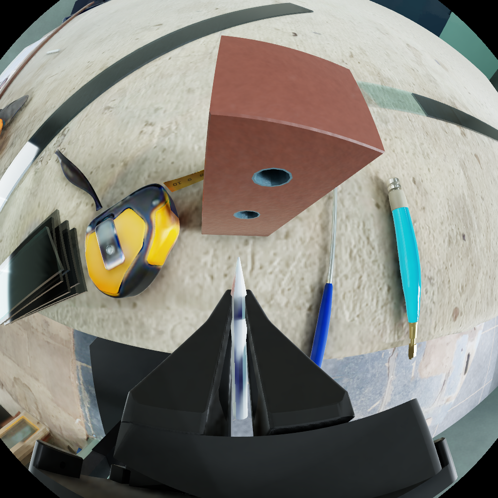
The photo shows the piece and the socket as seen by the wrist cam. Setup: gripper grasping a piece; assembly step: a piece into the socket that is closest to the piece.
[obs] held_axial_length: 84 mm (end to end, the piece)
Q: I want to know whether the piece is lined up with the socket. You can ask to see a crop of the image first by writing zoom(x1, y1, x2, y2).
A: zoom(140, 130, 310, 300)
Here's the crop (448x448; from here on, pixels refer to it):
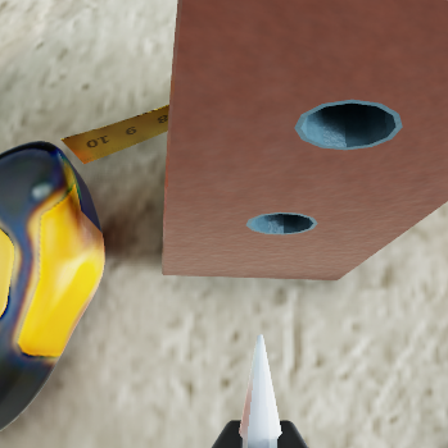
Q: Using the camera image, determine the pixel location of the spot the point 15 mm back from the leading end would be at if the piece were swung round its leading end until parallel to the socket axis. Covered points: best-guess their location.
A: x=261, y=418
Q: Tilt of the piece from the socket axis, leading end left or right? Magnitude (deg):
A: Right, 1 deg
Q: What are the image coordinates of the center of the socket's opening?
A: x=281, y=224
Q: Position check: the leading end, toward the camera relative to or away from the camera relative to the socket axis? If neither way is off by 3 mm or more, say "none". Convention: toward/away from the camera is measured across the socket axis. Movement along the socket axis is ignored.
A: Toward
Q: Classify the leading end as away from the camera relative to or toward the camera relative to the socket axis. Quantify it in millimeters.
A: Toward, 7.4 mm
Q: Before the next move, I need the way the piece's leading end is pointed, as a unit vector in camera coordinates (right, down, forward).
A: [-0.01, -0.99, 0.16]
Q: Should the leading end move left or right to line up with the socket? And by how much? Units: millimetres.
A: Right, 4.4 mm
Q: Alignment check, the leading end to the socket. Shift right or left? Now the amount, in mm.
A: Right, 4.4 mm
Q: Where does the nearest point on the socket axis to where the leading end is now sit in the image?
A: x=283, y=339
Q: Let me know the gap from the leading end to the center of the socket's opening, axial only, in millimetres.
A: 23.4 mm
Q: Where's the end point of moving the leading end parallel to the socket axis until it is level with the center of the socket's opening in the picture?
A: x=259, y=212
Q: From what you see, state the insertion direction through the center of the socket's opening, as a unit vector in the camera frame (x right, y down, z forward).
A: [-0.02, -0.99, 0.16]
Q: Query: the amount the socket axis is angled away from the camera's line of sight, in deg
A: 72 deg
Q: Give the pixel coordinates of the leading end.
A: x=260, y=335
